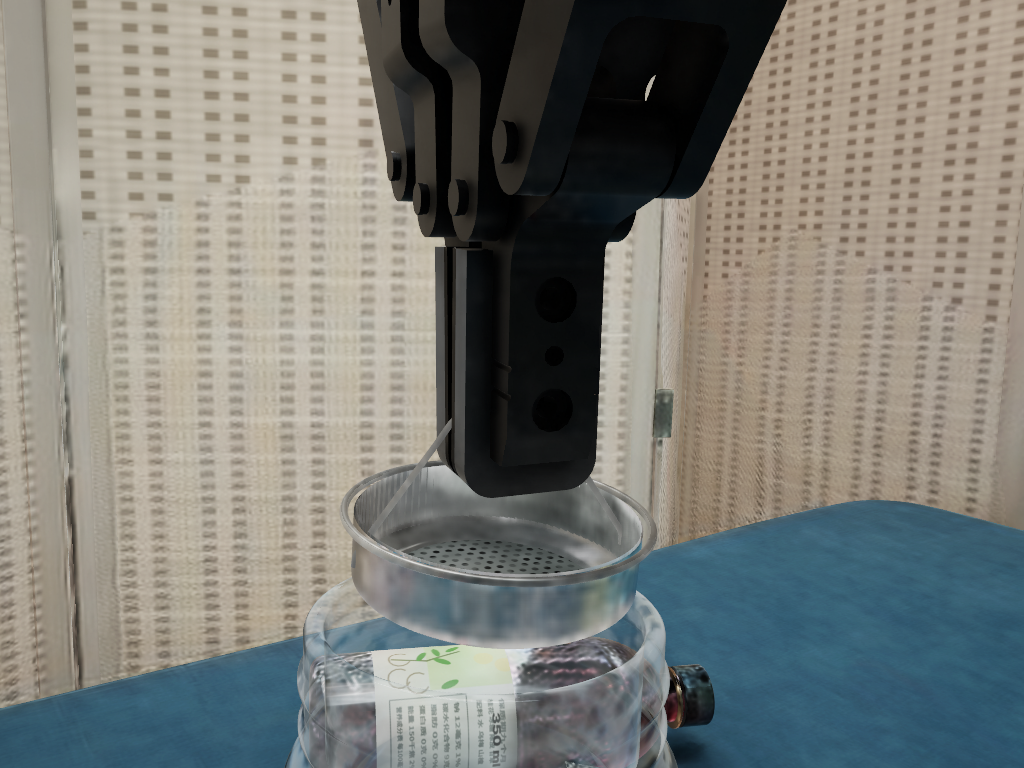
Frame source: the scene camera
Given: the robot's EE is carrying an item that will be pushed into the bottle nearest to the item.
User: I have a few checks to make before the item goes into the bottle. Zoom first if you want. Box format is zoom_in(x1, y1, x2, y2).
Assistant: zoom_in(190, 198, 760, 768)
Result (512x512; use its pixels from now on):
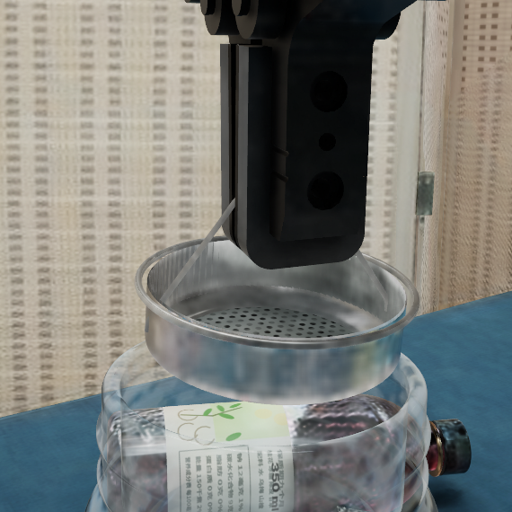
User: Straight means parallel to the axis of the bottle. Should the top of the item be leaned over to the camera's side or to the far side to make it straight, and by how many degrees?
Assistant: To the far side, 4.7 degrees.
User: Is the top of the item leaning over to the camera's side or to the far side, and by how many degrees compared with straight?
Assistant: To the camera's side, 4.7 degrees.
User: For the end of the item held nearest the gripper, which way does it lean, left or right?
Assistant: right
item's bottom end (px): [272, 348]
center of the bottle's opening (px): [265, 371]
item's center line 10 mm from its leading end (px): [276, 298]
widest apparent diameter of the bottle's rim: 290 px
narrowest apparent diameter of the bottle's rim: 121 px
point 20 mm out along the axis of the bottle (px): [267, 267]
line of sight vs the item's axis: 63.6 degrees
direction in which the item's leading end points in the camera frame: [-0.08, 0.97, 0.23]
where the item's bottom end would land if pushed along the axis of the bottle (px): [271, 372]
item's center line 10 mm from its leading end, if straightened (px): [273, 296]
